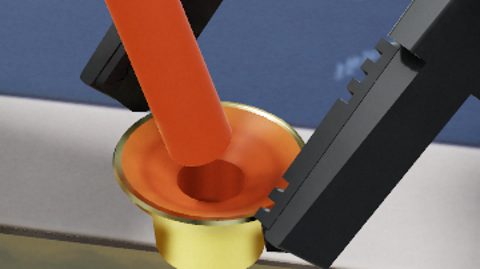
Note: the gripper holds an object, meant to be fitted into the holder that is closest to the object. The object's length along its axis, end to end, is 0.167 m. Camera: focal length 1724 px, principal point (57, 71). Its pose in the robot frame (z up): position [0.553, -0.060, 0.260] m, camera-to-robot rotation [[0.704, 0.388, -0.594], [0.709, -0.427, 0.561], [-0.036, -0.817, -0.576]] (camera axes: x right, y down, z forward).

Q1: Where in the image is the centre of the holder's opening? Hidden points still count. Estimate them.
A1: (211, 157)
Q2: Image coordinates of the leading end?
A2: (202, 147)
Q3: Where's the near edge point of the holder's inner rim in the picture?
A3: (211, 214)
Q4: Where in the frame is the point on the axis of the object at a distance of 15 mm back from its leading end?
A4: (174, 78)
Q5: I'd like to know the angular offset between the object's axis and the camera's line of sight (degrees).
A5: 56
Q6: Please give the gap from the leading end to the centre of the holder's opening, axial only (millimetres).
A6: 5.0
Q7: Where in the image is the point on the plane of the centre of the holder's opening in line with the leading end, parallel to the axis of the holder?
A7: (202, 170)
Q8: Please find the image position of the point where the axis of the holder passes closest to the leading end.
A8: (212, 135)
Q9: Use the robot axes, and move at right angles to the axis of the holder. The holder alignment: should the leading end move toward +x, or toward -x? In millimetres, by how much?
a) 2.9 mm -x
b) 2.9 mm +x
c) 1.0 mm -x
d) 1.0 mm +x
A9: c
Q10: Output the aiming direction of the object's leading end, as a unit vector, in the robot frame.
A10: [0.27, 0.19, -0.94]
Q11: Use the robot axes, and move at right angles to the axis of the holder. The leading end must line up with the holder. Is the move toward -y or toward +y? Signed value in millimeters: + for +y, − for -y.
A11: 3.7
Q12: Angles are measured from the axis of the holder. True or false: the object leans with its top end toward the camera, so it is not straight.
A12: False
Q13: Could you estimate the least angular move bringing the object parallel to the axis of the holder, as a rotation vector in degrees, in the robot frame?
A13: [-11, 16, 0]
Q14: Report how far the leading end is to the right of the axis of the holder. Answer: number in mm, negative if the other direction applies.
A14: -1.7
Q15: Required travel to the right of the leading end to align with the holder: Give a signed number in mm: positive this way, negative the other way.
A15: 1.7
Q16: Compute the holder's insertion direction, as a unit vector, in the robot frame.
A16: [0.00, 0.00, -1.00]
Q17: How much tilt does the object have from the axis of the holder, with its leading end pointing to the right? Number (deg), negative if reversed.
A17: 19
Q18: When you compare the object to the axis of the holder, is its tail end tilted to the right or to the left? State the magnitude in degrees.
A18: 19° left
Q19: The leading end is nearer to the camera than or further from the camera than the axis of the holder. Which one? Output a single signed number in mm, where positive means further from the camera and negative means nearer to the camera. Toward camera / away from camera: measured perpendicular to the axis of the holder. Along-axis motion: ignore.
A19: -3.5
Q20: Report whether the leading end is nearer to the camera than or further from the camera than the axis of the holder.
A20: nearer
